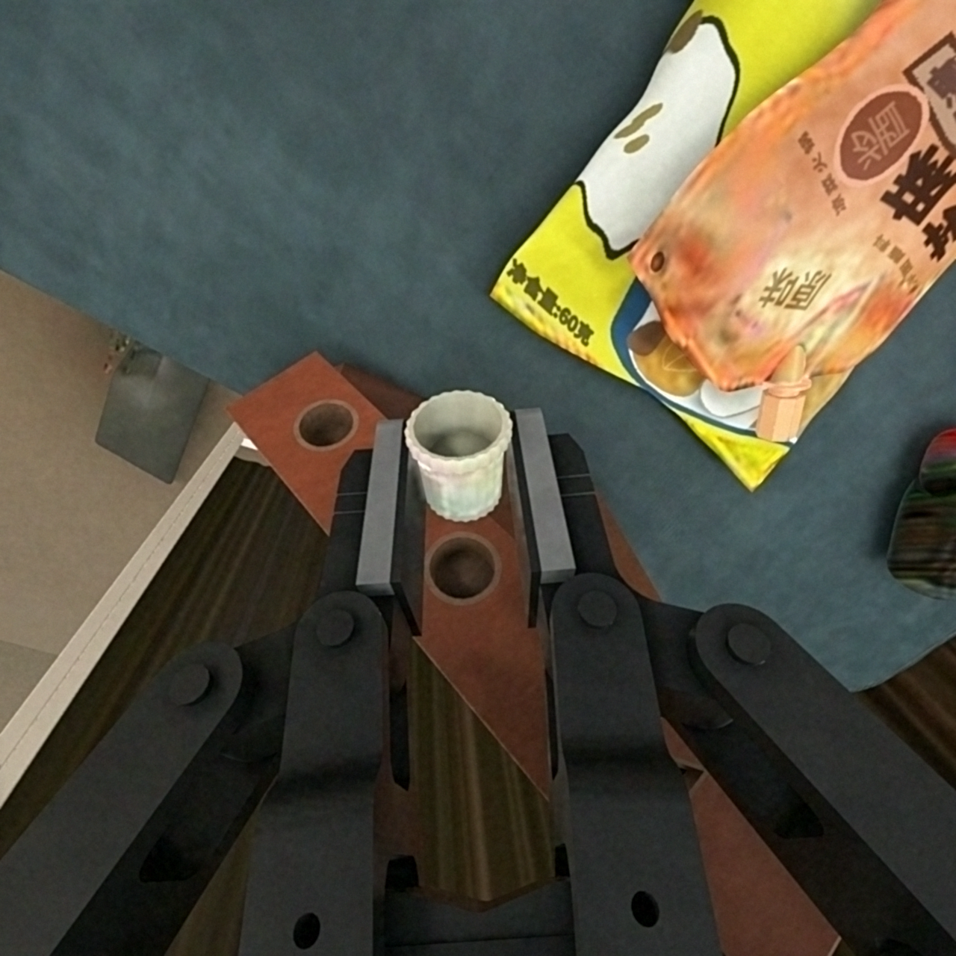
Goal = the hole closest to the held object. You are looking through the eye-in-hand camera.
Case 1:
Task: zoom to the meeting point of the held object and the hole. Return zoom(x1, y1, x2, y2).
zoom(290, 330, 600, 640)
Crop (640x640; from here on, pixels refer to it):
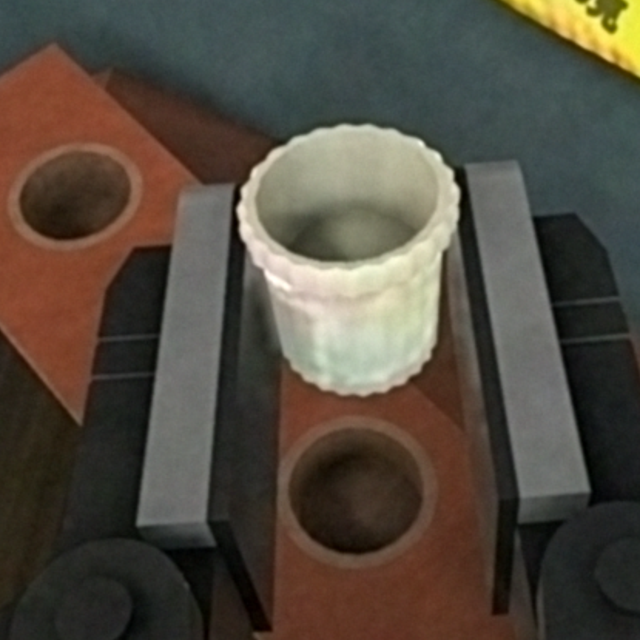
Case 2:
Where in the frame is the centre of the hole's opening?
[355, 488]
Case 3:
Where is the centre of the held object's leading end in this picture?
[359, 340]
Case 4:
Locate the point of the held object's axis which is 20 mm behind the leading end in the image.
[342, 207]
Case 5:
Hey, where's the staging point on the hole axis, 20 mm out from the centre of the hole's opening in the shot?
[342, 431]
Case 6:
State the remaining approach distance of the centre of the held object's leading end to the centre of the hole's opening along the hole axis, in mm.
34.9 mm
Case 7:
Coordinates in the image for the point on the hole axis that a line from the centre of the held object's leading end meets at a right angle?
[329, 376]
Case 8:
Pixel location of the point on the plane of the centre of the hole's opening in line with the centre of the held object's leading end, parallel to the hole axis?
[378, 459]
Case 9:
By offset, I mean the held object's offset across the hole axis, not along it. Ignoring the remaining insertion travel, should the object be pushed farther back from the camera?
No.
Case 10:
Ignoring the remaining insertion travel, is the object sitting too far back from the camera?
Yes.
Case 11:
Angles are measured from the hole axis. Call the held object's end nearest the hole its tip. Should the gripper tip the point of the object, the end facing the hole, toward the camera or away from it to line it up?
Away from it
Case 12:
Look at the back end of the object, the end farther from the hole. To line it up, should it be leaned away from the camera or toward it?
Toward it
